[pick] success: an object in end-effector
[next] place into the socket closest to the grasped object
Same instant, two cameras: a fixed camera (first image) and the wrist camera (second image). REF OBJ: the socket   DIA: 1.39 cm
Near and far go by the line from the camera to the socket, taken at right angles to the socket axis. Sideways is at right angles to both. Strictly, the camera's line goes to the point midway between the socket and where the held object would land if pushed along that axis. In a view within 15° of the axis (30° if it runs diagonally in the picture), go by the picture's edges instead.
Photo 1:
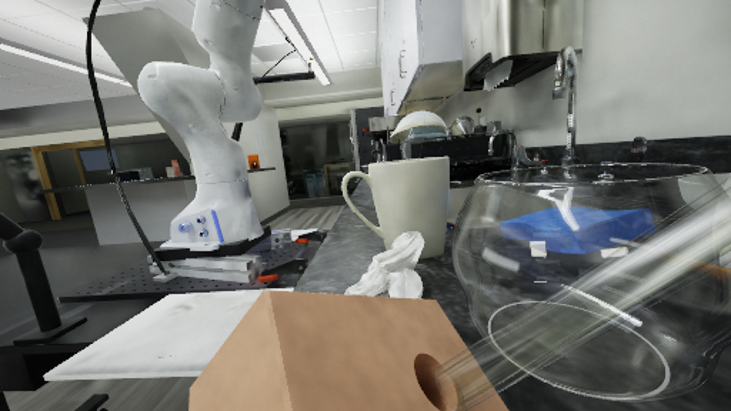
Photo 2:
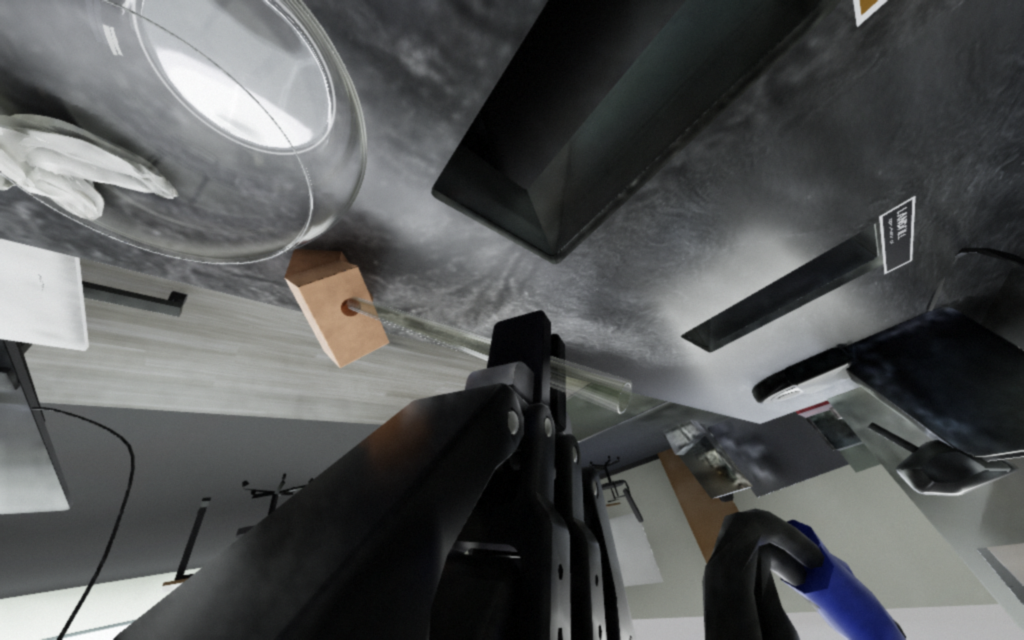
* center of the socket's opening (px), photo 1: [435, 381]
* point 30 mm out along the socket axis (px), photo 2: [366, 316]
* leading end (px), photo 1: [449, 389]

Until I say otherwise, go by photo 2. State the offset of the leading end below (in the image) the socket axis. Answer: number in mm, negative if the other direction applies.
-3.6

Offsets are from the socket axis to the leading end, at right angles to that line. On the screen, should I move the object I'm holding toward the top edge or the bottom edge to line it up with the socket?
bottom
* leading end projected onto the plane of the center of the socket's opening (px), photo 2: [353, 303]
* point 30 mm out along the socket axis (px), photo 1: [532, 308]
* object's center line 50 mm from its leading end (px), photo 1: [651, 265]
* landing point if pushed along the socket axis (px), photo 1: [447, 391]
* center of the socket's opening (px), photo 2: [351, 307]

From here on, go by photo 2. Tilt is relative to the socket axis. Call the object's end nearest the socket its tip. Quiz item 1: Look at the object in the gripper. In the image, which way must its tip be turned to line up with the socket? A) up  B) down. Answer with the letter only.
A
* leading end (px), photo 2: [353, 303]
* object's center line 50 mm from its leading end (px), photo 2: [383, 313]

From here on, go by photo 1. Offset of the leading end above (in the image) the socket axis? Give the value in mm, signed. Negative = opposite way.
-3.0

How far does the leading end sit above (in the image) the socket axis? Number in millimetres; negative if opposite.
-3.0
